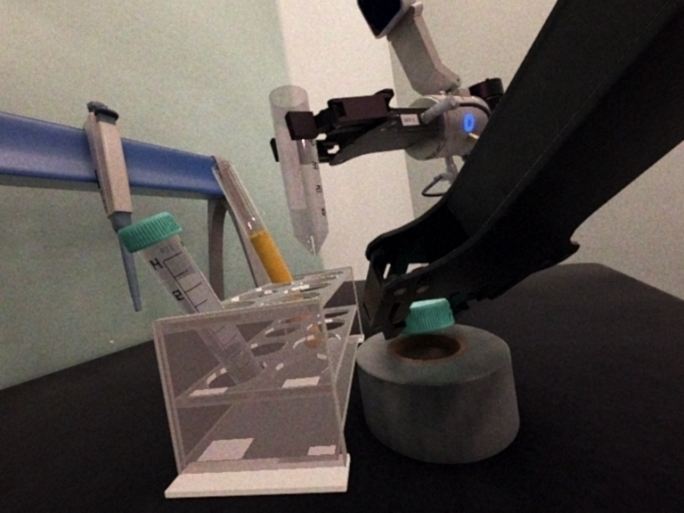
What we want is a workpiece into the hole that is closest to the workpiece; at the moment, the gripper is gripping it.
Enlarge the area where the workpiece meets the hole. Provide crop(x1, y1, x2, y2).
crop(370, 290, 490, 410)
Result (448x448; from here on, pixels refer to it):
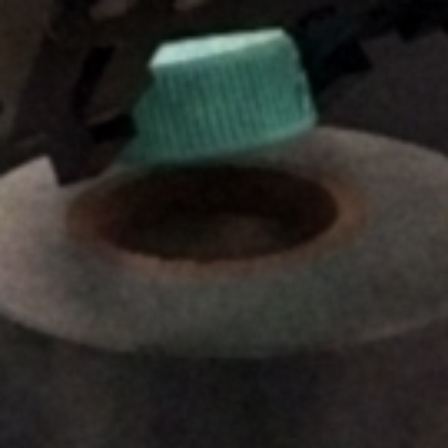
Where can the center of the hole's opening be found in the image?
(209, 208)
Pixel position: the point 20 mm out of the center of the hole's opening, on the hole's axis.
(189, 73)
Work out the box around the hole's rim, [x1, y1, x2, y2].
[90, 165, 338, 262]
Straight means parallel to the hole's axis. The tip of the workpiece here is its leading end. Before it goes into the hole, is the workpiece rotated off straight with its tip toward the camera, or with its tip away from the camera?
It's rotated with its tip toward the camera.
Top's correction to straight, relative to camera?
8.8° toward the camera.
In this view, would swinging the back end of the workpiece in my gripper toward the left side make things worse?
Yes
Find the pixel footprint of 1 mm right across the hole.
7.1
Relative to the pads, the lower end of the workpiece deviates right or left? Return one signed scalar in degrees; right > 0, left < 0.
1.3
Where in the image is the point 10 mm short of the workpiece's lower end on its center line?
(188, 74)
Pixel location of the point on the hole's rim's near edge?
(217, 262)
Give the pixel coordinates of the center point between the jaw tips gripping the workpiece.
(164, 102)
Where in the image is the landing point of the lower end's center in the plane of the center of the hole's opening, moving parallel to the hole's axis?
(209, 173)
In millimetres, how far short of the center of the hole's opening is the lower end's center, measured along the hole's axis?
5.9 mm
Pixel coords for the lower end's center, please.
(204, 137)
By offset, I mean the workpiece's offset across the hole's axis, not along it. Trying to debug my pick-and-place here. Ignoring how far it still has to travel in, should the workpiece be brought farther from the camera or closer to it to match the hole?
Closer
